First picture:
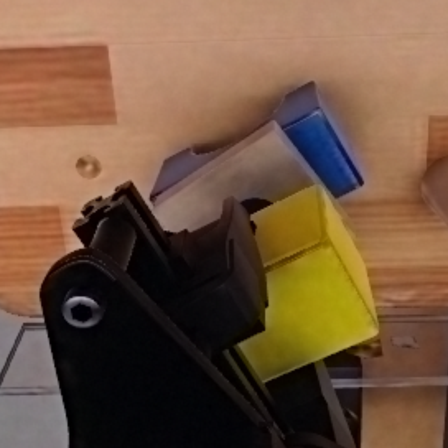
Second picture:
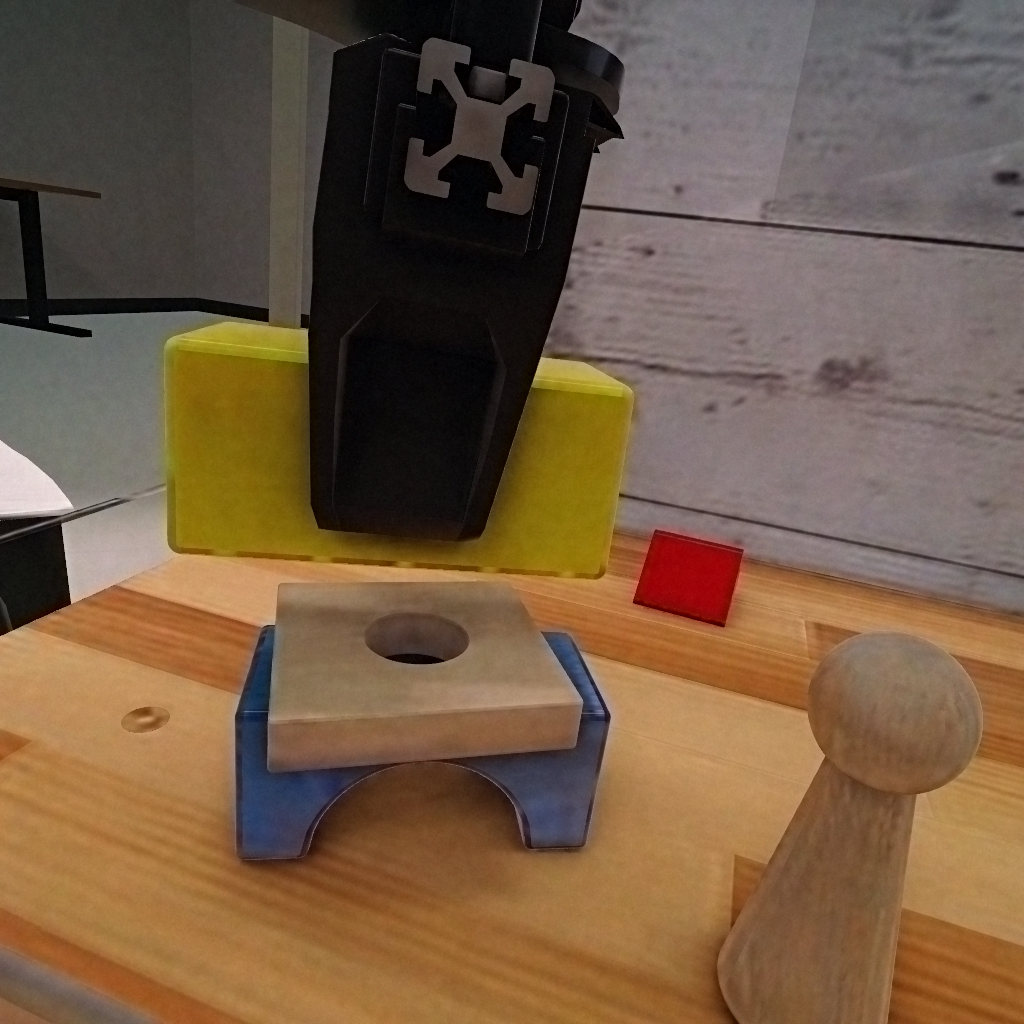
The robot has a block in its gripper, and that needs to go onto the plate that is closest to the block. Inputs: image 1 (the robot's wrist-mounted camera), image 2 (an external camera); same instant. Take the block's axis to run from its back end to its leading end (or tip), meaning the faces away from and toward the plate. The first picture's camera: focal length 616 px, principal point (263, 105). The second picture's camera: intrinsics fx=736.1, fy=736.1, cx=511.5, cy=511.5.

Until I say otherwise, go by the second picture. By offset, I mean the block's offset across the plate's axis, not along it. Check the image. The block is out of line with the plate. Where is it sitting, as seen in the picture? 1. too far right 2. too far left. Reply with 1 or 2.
2
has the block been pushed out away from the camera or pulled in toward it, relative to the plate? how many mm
pulled in toward the camera, 2 mm
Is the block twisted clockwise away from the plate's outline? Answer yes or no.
Yes
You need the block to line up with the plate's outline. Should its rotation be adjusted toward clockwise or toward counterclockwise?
It should be adjusted toward counterclockwise.
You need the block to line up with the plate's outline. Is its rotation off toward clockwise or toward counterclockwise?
It's off toward clockwise.
